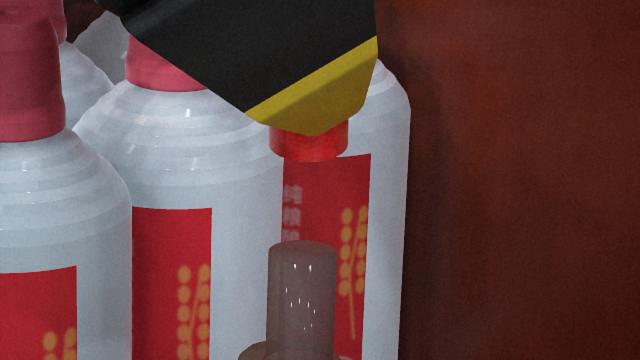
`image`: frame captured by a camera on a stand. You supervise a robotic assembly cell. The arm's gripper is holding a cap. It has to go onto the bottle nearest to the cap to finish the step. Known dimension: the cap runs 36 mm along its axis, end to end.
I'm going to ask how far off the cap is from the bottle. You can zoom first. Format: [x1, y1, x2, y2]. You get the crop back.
[140, 120, 370, 350]
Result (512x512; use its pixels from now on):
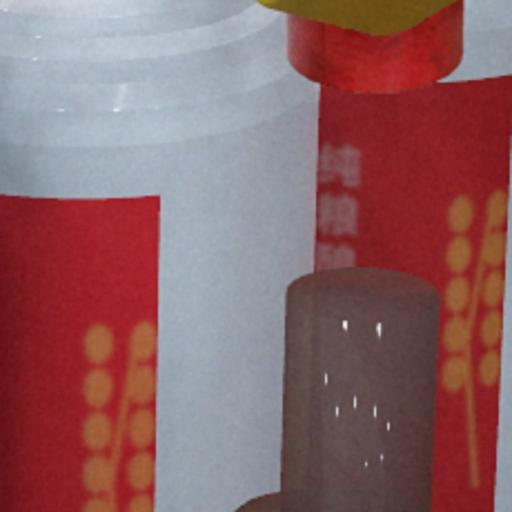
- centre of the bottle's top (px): [363, 294]
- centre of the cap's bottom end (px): [374, 57]
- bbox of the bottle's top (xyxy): [286, 267, 440, 322]
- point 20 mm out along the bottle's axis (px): [368, 135]
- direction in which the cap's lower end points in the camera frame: [-0.01, 0.89, 0.45]
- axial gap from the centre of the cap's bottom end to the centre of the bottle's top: 30 mm
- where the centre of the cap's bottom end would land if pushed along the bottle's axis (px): [366, 293]
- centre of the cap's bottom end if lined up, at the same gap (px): [371, 58]
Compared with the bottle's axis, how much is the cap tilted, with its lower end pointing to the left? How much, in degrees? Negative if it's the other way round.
-1.5
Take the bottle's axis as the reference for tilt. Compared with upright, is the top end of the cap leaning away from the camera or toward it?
toward
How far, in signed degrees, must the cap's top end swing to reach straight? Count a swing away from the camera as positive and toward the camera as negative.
+8.1°
